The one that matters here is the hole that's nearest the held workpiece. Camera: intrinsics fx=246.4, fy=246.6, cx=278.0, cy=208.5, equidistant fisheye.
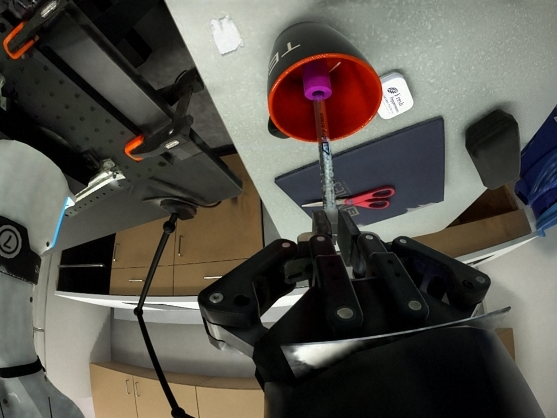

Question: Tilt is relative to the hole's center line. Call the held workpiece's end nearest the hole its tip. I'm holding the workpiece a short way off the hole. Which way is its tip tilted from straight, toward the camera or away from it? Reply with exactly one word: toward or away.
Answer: away
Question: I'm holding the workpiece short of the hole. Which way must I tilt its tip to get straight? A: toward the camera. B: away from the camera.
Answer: A
